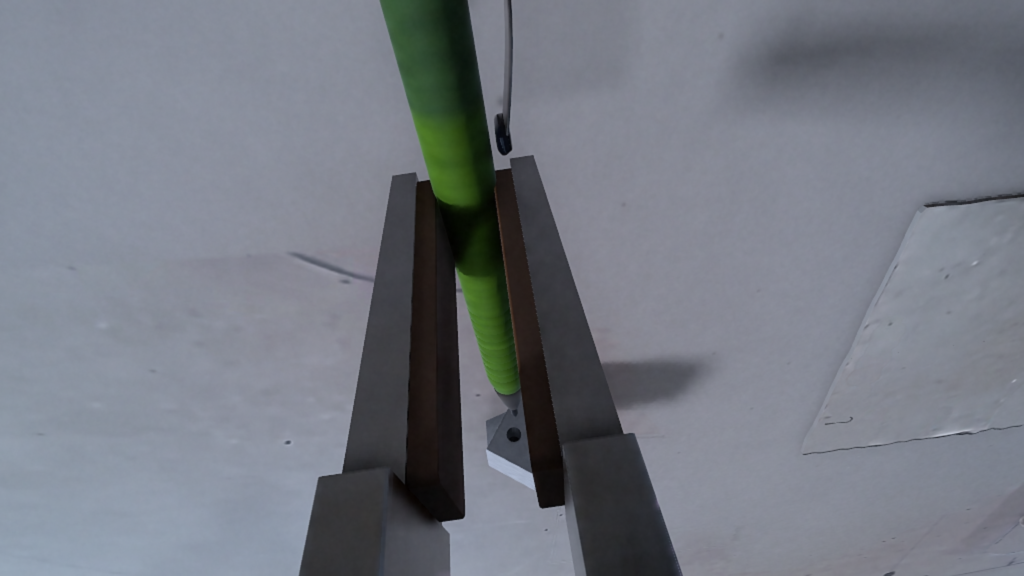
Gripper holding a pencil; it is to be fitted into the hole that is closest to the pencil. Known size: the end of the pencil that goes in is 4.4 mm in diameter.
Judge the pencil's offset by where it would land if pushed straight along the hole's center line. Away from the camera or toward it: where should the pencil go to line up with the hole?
Away from it
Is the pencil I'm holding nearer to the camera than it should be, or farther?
It's nearer than it should be.
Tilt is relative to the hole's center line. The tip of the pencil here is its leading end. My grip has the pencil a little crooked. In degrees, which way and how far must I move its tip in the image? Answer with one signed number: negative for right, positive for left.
5°
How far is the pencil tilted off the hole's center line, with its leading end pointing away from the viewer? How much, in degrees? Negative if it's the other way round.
-4
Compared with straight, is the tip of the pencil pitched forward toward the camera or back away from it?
The tip is pitched forward toward the camera.
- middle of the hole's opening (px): [513, 434]
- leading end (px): [515, 416]
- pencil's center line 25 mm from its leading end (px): [507, 376]
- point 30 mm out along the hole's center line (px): [513, 403]
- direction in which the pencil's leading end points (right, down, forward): [0.09, 0.62, 0.78]
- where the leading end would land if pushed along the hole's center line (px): [515, 441]
